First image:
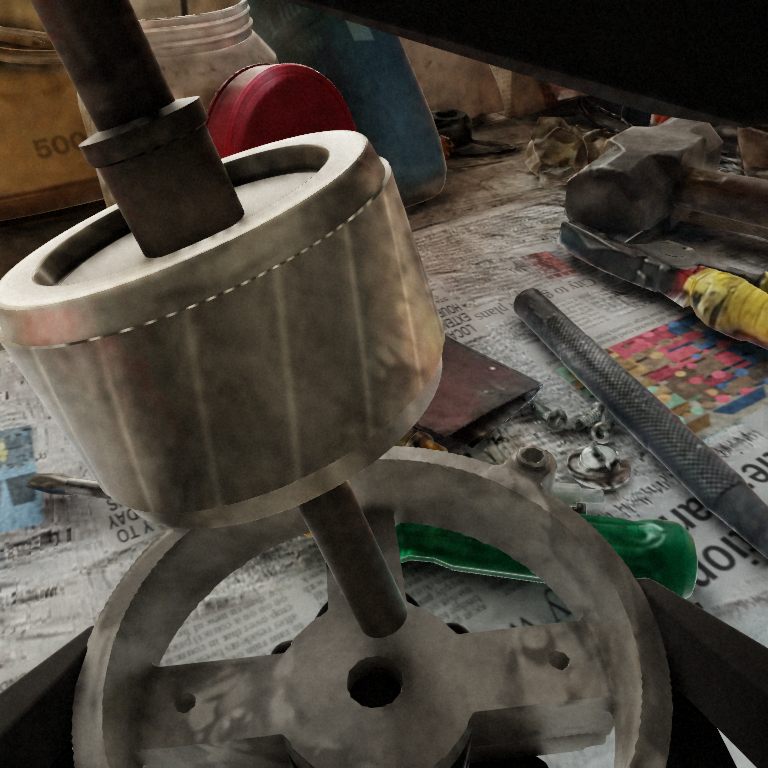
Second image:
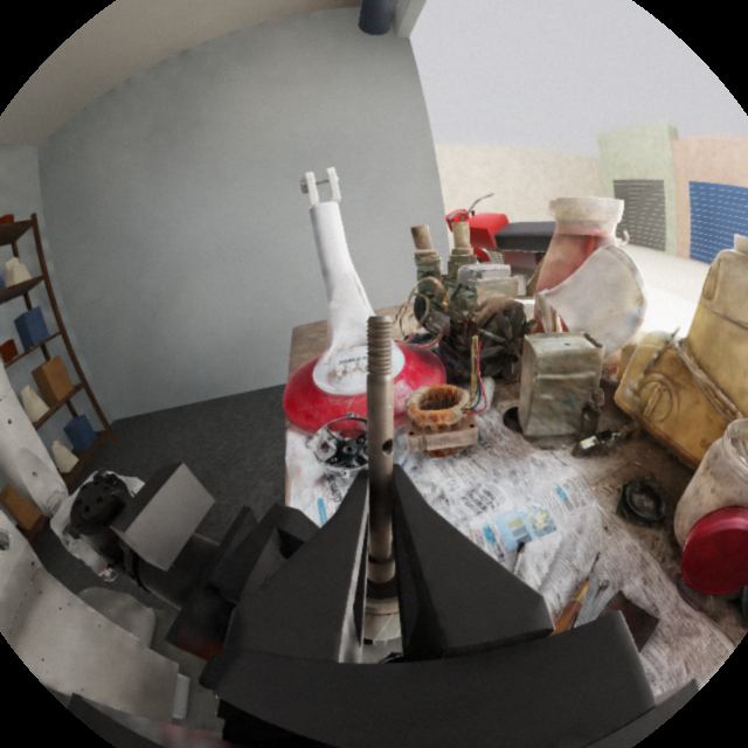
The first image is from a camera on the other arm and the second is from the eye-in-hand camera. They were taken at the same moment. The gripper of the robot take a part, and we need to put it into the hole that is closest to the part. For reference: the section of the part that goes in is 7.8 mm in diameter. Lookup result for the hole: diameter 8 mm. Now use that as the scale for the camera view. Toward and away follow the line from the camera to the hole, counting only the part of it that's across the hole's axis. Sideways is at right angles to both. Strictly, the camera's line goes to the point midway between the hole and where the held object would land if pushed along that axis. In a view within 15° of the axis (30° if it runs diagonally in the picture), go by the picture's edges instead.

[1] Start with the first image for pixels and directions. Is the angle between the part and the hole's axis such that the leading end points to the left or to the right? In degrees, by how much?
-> 16 deg right
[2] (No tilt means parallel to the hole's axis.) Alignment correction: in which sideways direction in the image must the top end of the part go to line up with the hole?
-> Right
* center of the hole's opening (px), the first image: (374, 681)
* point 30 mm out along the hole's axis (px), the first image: (364, 543)
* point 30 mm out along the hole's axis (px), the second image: (357, 625)
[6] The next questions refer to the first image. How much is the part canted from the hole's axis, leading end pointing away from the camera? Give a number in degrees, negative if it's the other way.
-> -6
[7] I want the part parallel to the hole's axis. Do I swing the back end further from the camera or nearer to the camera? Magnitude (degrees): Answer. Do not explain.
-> 6 deg nearer
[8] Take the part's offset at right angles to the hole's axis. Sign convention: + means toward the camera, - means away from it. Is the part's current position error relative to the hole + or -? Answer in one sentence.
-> The error is -.
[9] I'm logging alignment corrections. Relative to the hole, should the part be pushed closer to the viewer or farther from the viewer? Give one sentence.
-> It should be pushed closer to the viewer.
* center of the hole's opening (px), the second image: (368, 638)
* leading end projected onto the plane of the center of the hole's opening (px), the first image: (384, 634)
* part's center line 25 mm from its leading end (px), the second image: (380, 620)
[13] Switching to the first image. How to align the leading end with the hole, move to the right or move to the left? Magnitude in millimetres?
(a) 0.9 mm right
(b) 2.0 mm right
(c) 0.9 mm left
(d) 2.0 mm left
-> d
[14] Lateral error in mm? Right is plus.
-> 2.0 mm
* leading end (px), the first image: (383, 616)
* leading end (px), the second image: (379, 641)
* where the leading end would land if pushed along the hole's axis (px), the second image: (381, 643)
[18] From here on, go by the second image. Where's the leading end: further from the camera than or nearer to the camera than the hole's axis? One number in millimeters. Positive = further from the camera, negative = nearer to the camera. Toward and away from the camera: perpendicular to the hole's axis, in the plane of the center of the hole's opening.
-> -7.0
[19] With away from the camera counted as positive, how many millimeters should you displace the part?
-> 7.0 mm
